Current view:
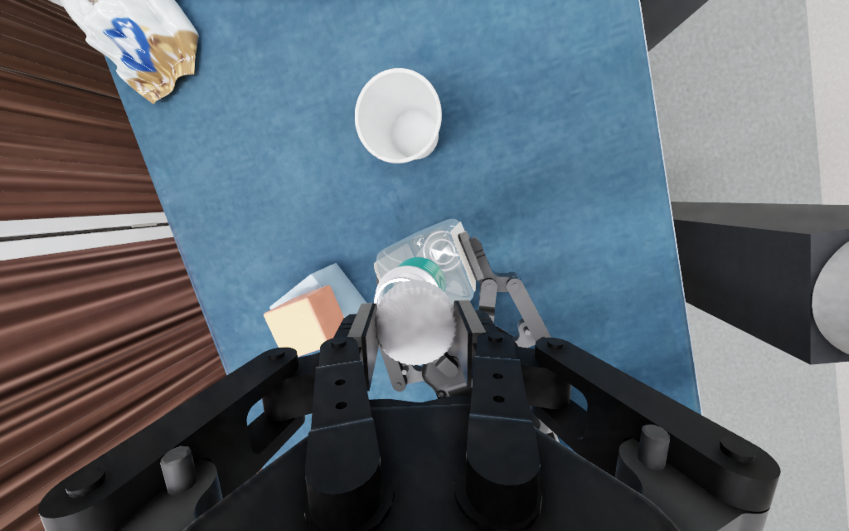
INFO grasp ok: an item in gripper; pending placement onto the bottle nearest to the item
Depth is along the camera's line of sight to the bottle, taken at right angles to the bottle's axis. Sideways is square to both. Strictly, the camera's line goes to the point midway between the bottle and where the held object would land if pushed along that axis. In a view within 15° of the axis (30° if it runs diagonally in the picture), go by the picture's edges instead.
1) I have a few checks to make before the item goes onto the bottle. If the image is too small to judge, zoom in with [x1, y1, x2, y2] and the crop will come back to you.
[360, 230, 550, 420]
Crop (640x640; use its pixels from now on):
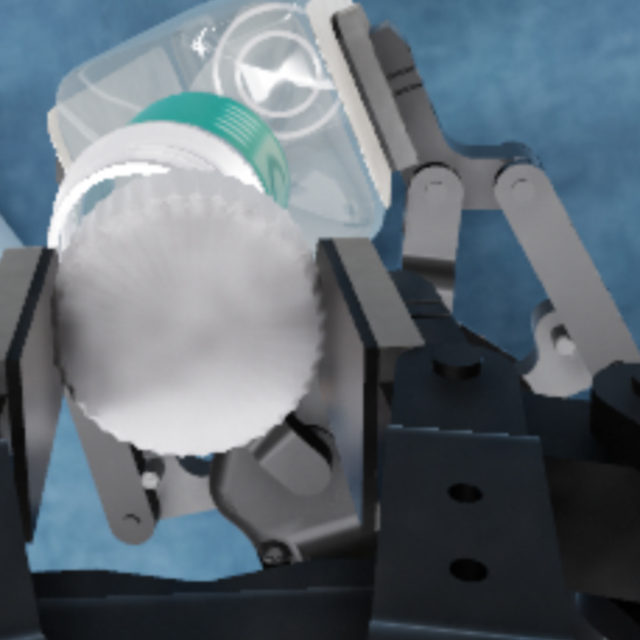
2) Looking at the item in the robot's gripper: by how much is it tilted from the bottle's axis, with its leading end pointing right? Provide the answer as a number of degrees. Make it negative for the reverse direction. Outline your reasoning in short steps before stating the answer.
Leading end at (187, 293)
10 mm back along its center line: (188, 320)
If it were straight, that would be at (174, 319)
The difference has a component of 12.7 px right
At about 7.6 px/mm, that's 12.7 / 7.6 = 1.7 mm
Its back end leans asin(1.7 / 10) = 10° that way, so its leading end points left
Answer: -10
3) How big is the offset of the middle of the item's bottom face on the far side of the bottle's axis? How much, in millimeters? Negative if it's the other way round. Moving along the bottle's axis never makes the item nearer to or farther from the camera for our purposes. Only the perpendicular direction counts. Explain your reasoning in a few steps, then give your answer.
Leading end at (187, 293), bottle at (141, 259)
Gap along the axis ≈ 14.6 mm
Pushed straight on, it lands at (205, 260)
Its miss has a component of 32.4 px closer to the camera
Scale that way ≈ 6.11 px/mm
Offset = 32.4 / 6.11 = 5.3 mm
Answer: -5.3
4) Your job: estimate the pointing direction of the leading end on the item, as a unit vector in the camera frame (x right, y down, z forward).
[-0.03, -0.20, 0.98]
